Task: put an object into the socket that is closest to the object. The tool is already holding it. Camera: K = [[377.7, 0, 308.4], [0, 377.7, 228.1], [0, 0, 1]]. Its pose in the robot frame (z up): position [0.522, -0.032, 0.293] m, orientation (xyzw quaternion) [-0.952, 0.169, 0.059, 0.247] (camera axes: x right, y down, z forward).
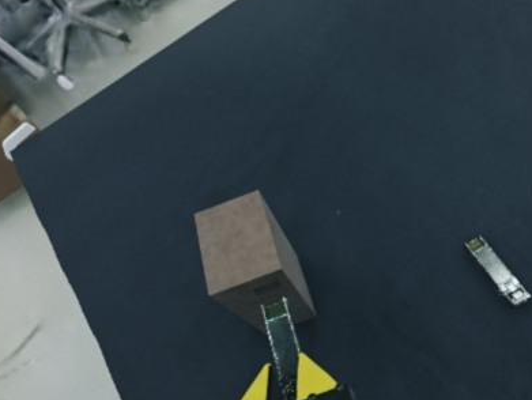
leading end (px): [274, 302]
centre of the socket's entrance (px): [267, 287]
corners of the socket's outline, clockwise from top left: [252, 289], [277, 280], [282, 286], [258, 295]
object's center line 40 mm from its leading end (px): [294, 374]
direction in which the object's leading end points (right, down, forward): [-0.29, -0.80, 0.53]

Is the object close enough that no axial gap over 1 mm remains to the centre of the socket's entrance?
no
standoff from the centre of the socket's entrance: 13 mm
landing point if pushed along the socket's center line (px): [268, 281]
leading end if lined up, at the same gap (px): [273, 308]

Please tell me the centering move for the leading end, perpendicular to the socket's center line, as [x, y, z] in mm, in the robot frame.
[-3.0, 0.0, -7.5]

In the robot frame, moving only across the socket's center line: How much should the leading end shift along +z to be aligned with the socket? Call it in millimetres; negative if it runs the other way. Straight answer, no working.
-7

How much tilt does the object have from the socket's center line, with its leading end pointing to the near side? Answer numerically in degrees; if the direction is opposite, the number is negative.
-3

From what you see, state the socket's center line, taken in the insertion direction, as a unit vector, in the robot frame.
[0.00, 1.00, 0.00]

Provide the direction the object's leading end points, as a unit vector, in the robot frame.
[-0.01, 1.00, -0.04]

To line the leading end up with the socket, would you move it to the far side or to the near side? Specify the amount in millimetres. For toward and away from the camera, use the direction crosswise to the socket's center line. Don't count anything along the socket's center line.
far side, 8 mm

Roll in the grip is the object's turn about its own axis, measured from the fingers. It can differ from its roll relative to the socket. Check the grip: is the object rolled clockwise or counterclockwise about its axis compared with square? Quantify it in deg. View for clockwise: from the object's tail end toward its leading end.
clockwise, 3°

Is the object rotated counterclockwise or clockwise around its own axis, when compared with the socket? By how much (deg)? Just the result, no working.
clockwise, 1°
